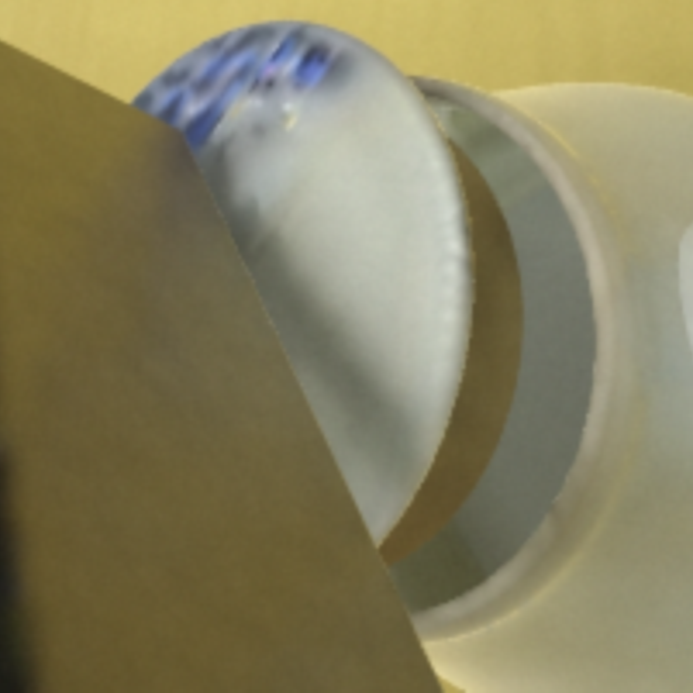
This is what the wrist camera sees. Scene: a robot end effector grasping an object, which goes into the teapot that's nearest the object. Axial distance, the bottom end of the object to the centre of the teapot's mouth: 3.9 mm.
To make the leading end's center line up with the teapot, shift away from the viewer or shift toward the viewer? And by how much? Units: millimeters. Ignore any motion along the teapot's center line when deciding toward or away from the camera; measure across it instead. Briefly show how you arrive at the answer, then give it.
Leading end at (322, 331), teapot at (351, 336)
Gap along the axis ≈ 3.9 mm
Pushed straight in, it lands at (344, 336)
Its miss has a component of 7.1 px away from the viewer
Scale that way ≈ 7.07 px/mm
Offset = 7.1 / 7.07 = 1.0 mm
Final answer: toward, 1.0 mm
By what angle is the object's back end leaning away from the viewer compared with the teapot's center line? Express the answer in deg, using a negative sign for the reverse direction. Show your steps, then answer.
If it were straight, the object would be seen about 40° from end-on
It's seen about 44° from end-on
Its back end leans 44 - 40 = 4° away from the viewer, so its leading end points toward the viewer
Final answer: +4
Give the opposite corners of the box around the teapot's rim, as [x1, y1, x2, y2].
[172, 91, 592, 615]
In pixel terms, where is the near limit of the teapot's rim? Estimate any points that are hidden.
(591, 392)
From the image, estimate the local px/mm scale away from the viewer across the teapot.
7.1
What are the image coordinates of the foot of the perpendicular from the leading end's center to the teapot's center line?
(329, 331)
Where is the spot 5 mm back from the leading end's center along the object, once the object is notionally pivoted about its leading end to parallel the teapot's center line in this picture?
(293, 324)
